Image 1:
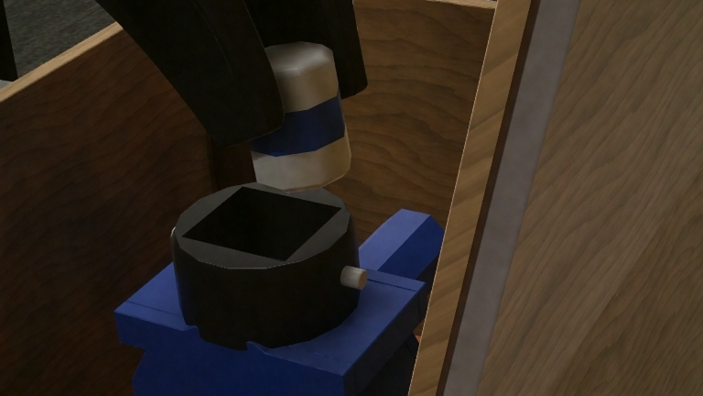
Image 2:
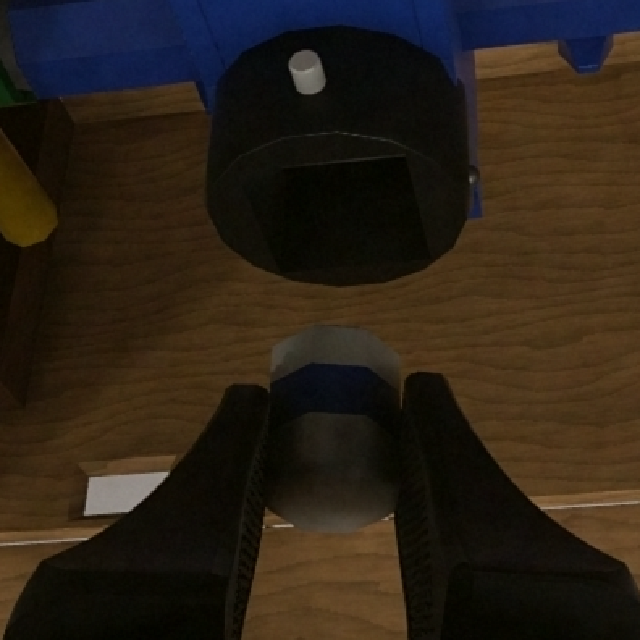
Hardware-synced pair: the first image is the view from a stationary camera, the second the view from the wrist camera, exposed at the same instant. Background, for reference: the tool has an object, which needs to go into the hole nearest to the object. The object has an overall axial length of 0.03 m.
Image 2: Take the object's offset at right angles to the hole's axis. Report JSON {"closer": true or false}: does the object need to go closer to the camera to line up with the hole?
{"closer": true}
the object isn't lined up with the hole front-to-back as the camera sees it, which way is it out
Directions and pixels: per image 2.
back, away from the camera
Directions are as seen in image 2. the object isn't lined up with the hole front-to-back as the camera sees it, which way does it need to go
forward, toward the camera
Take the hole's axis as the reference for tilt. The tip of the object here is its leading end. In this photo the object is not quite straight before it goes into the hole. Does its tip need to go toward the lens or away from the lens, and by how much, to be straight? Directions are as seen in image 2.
Toward the lens, 8°
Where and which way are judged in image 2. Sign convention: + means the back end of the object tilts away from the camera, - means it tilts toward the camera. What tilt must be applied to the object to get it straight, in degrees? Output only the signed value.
+8
